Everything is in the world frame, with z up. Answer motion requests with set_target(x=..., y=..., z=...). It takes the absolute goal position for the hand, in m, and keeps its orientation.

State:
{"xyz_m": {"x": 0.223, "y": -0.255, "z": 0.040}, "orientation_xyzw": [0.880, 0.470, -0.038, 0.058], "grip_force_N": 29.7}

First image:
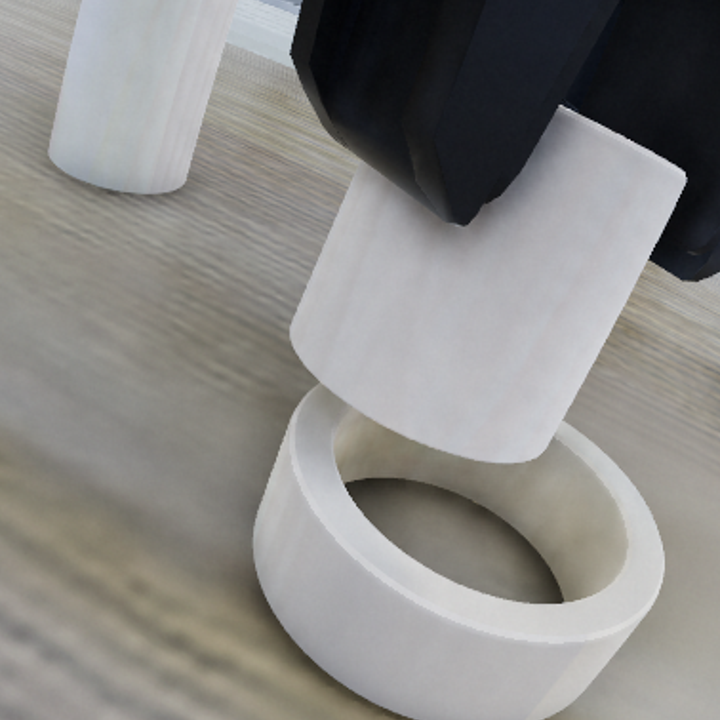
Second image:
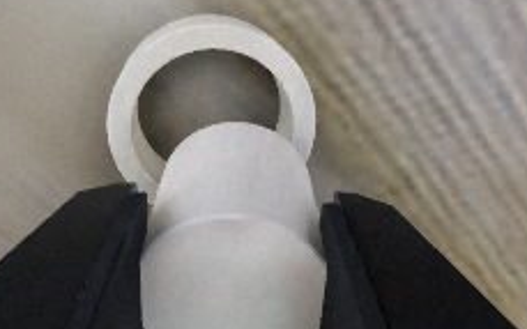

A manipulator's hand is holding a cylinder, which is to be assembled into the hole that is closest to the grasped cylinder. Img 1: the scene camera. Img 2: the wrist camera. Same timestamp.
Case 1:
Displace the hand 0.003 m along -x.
set_target(x=0.220, y=-0.255, z=0.040)

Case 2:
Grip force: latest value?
29.7 N

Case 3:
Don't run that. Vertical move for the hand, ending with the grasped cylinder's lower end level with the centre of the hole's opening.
set_target(x=0.223, y=-0.255, z=0.035)
